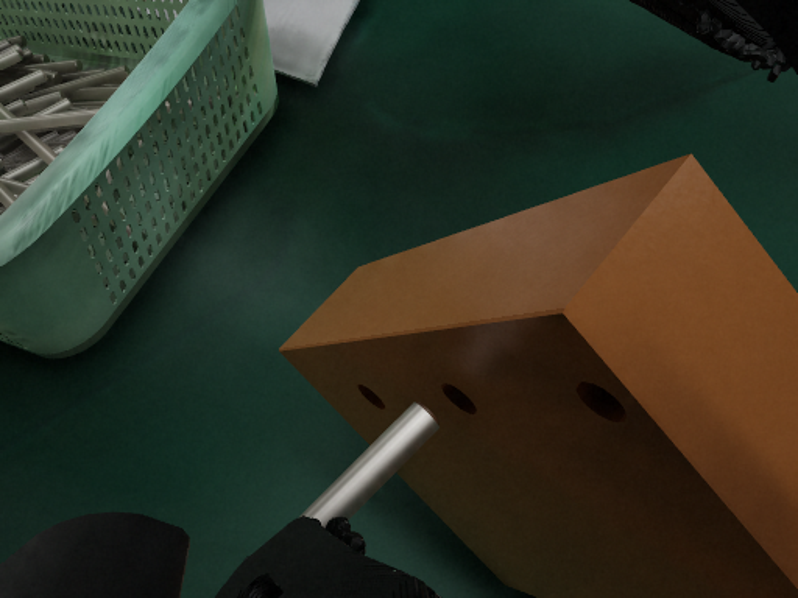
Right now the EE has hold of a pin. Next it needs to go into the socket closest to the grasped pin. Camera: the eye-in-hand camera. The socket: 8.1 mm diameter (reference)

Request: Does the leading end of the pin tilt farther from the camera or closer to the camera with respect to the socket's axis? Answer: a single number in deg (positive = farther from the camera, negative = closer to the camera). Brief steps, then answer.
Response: If it were straight, the pin would be seen about 73° from end-on
It's seen about 83° from end-on
Its rear end leans 83 - 73 = 10° farther from the camera, so its leading end points closer to the camera
Answer: -10
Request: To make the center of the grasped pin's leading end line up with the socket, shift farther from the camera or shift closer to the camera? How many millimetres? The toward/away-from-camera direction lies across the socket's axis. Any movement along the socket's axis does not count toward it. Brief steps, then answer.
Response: Leading end at [429, 412], socket at [459, 398]
Gap along the axis ≈ 6.8 mm
Pushed straight in, it lands at [453, 384]
Its miss has a component of 7.6 px closer to the camera
Scale that way ≈ 1.85 px/mm
Offset = 7.6 / 1.85 = 4.1 mm
Answer: Farther, 4.1 mm
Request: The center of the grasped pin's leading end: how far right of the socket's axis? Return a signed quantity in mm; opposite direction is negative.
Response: -2.4
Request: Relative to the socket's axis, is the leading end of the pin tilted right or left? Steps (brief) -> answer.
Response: Leading end at [429, 412]
20 mm back along its center line: [345, 496]
If it were straight, that would be at [353, 502]
The difference has a component of 9.7 px left
At about 6.07 px/mm, that's 9.7 / 6.07 = 1.6 mm
Its rear end leans asin(1.6 / 20) = 5° that way, so its leading end points right
Answer: Right
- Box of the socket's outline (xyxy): [441, 383, 476, 414]
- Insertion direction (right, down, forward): [0.63, -0.68, 0.36]
